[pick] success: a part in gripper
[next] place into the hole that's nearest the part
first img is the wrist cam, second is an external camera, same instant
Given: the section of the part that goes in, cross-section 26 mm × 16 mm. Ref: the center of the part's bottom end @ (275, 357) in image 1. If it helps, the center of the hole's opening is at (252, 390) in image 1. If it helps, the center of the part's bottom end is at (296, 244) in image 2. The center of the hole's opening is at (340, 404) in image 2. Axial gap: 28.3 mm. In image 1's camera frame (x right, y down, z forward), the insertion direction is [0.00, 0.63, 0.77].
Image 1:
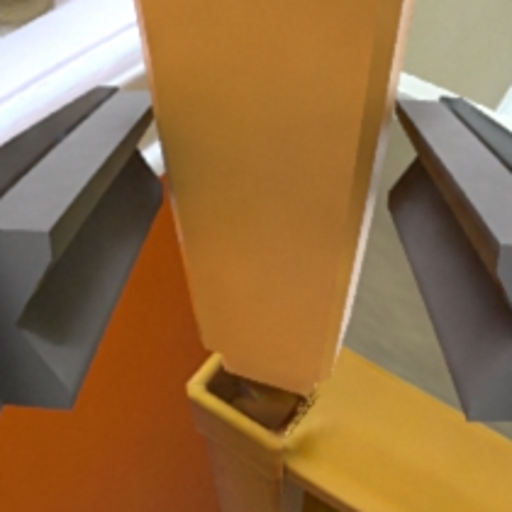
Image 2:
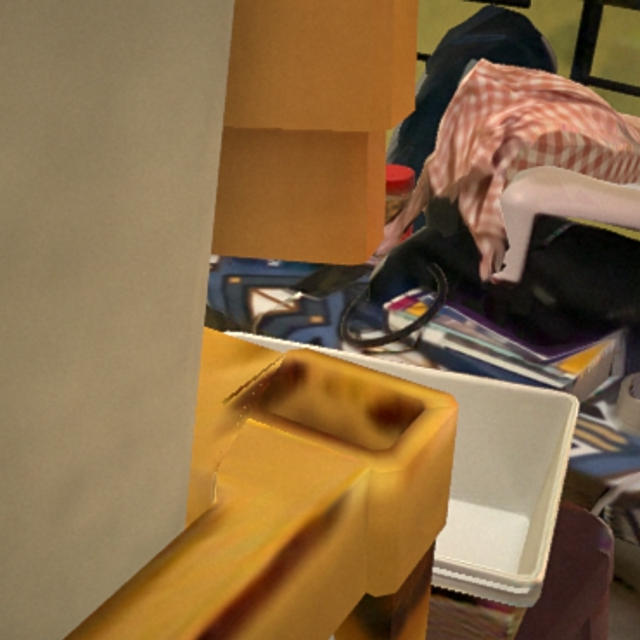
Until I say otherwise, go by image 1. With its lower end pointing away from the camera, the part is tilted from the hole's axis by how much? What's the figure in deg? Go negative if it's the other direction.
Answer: +7
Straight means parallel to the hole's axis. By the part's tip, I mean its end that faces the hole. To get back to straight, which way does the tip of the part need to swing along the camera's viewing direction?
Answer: Toward the camera
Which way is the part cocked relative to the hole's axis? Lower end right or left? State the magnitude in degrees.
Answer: 0°
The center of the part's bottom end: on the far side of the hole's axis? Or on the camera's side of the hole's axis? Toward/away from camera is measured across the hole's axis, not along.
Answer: Camera's side
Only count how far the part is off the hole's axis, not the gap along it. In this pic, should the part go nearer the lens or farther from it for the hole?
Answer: Farther
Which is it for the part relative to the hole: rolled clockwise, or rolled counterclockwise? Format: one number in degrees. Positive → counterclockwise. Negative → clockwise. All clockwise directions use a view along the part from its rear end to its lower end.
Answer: +17
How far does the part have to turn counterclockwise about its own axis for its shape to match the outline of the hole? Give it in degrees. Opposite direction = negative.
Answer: -17
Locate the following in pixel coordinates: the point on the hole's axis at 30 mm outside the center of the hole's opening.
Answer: (249, 341)
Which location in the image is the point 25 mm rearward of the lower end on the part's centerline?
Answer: (275, 317)
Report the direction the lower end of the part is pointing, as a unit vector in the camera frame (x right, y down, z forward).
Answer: [-0.01, 0.53, 0.85]
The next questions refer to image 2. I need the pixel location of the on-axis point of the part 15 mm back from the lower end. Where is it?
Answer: (293, 147)
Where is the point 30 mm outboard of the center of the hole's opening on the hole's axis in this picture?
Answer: (341, 244)
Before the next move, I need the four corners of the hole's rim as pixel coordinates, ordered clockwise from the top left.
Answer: (248, 404), (302, 360), (431, 403), (384, 455)
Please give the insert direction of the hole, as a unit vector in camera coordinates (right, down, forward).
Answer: [0.00, 0.82, 0.58]
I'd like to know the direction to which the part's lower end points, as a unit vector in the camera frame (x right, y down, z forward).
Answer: [0.01, 0.88, 0.47]
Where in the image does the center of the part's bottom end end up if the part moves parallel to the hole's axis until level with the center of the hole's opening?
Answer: (300, 392)
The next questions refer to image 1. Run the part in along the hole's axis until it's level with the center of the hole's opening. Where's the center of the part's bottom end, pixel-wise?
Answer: (274, 402)
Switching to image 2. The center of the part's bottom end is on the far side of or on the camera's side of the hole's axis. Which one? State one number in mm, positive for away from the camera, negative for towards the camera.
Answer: +3.9
